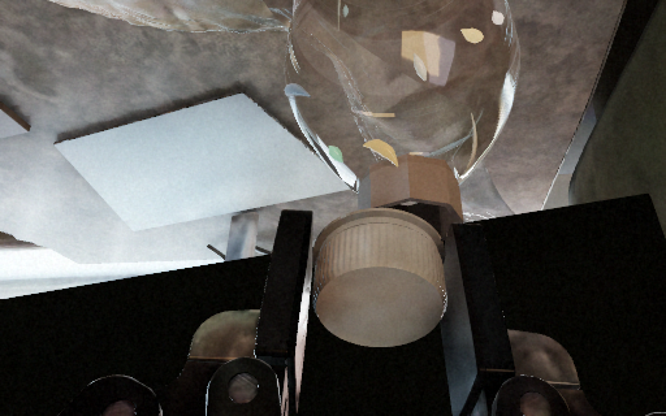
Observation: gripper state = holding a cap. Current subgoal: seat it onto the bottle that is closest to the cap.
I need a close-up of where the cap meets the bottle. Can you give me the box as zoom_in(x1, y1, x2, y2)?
zoom_in(270, 116, 570, 416)
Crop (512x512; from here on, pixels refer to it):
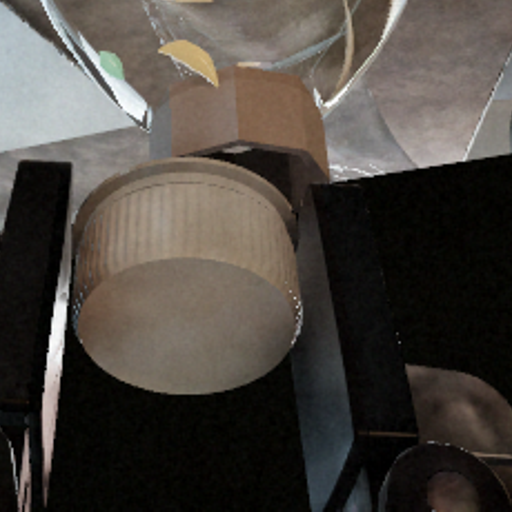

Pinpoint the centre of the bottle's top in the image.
(239, 186)

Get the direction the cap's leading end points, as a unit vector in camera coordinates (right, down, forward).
[0.05, -0.65, 0.75]

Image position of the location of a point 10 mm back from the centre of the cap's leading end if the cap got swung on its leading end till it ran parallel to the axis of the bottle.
(187, 309)

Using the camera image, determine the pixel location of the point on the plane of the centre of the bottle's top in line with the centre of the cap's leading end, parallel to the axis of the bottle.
(183, 194)

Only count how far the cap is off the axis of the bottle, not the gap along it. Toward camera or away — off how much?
1 mm away from the camera.

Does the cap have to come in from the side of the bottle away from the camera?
Yes

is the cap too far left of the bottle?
yes

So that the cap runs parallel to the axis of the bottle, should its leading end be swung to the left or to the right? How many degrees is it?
Left, 0.3°

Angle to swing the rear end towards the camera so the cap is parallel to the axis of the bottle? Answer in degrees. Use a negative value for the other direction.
-18.5

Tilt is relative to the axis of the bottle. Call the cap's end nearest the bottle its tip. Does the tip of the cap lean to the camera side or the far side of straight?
It leans to the far side, by 18.5°.
